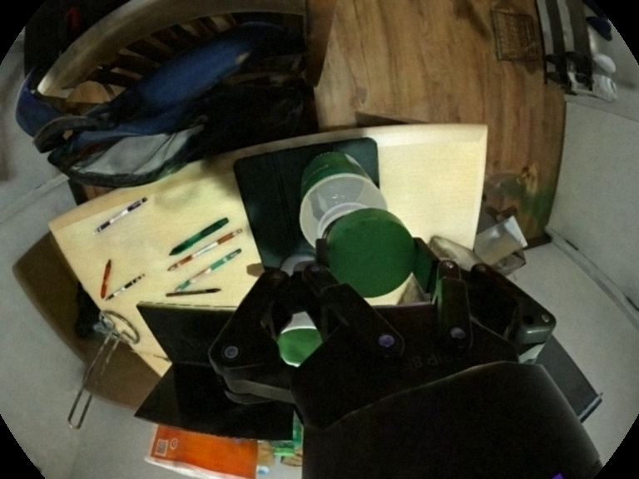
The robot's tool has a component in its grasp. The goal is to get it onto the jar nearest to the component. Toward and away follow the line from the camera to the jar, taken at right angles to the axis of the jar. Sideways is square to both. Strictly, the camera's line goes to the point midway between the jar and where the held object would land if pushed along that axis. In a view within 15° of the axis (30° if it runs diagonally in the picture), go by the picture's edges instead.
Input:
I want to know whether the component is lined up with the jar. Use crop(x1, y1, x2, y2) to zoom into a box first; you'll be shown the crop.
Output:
crop(300, 170, 440, 310)
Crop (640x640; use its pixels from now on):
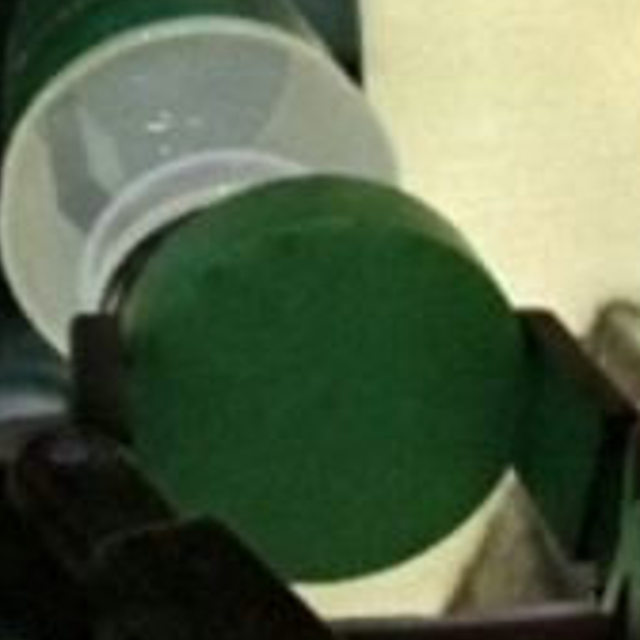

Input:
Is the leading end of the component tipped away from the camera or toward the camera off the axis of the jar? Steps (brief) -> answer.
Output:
If it were straight, the component would be seen about 36° from end-on
It's seen about 29° from end-on
Its rear end leans 36 - 29 = 7° toward the camera, so its leading end points away from the camera
Answer: away

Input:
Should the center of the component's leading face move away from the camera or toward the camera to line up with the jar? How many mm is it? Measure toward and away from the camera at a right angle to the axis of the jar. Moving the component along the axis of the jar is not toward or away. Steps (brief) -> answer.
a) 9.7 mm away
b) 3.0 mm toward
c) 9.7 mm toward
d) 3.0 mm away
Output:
Leading end at [310, 361], jar at [239, 332]
Gap along the axis ≈ 18.8 mm
Pushed straight on, it lands at [286, 299]
Its miss has a component of 14.8 px toward the camera
Scale that way ≈ 4.98 px/mm
Offset = 14.8 / 4.98 = 3.0 mm
Answer: d
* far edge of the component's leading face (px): [359, 511]
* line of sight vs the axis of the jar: 34°
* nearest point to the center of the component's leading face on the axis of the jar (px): [259, 396]
